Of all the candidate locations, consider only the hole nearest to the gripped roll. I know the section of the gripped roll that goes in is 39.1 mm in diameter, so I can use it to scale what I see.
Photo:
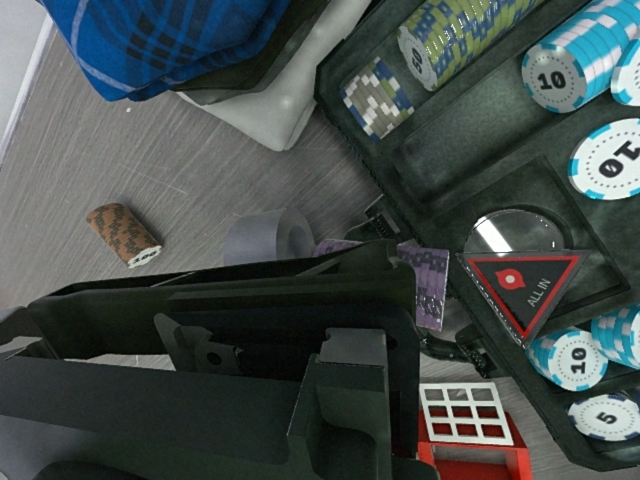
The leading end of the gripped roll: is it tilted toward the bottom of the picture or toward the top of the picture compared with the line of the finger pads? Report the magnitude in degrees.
1° up
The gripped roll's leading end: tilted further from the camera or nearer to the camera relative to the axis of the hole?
further
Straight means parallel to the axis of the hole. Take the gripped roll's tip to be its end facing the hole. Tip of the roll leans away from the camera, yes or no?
Yes
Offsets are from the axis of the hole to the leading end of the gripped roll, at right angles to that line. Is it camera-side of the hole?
Yes.
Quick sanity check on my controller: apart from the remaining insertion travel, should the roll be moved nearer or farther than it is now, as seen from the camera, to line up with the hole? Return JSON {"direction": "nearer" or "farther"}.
{"direction": "farther"}
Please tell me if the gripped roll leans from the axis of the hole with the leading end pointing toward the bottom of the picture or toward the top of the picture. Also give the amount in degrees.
13° up
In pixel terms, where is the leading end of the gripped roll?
(325, 269)
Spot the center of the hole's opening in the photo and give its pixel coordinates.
(300, 255)
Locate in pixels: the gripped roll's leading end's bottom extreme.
(323, 300)
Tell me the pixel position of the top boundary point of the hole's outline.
(297, 225)
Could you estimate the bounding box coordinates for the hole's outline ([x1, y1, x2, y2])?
[287, 225, 311, 286]
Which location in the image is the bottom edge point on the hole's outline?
(304, 286)
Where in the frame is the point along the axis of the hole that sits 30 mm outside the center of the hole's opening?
(342, 250)
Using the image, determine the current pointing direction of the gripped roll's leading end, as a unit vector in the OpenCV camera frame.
[-0.86, -0.08, 0.50]
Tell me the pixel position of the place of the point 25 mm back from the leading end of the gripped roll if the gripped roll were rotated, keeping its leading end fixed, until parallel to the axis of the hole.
(365, 265)
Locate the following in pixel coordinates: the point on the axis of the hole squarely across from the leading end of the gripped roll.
(328, 252)
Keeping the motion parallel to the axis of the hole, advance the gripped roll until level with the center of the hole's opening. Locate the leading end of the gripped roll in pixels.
(295, 272)
